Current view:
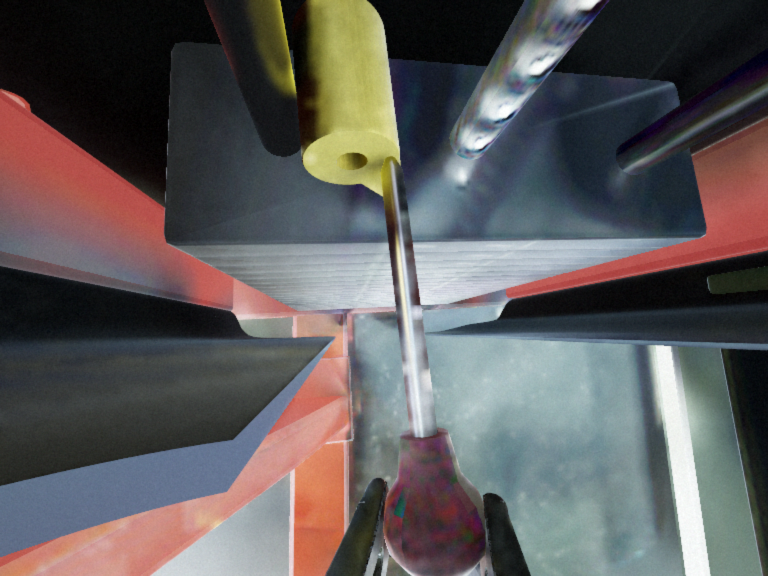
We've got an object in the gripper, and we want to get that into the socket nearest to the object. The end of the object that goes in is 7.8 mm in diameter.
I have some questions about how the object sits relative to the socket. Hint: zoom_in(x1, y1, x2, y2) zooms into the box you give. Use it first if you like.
zoom_in(290, 90, 480, 280)
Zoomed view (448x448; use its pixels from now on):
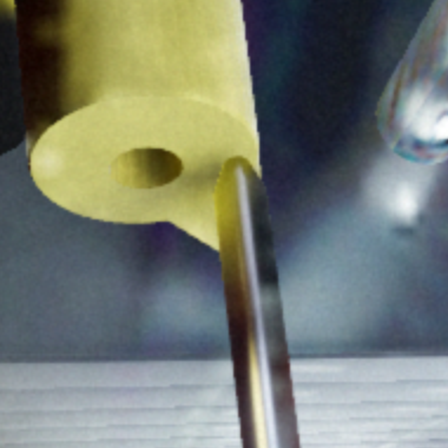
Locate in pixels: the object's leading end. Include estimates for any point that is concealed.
[236, 164]
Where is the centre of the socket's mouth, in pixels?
[146, 169]
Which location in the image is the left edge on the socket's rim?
[108, 173]
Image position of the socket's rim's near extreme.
[141, 147]
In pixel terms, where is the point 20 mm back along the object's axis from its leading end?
[251, 288]
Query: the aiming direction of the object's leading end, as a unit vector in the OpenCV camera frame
[-0.10, -0.97, 0.21]
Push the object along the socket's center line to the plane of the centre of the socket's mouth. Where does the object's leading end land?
[235, 157]
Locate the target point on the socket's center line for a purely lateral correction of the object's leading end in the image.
[146, 176]
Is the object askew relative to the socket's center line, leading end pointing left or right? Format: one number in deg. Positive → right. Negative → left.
0
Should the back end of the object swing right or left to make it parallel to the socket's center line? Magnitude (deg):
0°
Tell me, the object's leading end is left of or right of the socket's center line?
right
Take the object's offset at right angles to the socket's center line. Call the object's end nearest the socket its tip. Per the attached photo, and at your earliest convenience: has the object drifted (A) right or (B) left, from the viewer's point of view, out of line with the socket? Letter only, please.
A
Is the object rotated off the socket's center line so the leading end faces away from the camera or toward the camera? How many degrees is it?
5° away
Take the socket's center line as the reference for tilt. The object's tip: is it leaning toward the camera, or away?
away
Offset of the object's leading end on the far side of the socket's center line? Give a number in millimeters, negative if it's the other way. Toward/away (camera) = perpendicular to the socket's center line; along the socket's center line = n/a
-0.4
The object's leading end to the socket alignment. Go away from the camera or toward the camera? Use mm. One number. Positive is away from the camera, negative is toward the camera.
0.4
